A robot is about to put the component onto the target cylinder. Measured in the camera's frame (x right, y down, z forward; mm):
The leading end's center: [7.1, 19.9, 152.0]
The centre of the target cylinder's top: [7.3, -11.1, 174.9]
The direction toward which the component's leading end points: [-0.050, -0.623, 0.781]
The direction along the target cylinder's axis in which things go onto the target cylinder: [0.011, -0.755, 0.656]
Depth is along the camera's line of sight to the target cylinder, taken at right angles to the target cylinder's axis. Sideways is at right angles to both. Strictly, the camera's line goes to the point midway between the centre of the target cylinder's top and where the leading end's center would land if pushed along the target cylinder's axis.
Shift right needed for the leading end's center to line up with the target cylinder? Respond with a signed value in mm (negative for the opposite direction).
-0.1
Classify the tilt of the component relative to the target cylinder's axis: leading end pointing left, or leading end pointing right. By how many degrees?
Left, 4.0°
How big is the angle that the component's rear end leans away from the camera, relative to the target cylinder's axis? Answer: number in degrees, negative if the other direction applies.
-10.2
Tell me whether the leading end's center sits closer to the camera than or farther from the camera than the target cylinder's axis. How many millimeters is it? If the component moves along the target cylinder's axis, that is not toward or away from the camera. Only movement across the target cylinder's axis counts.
Farther, 3.1 mm
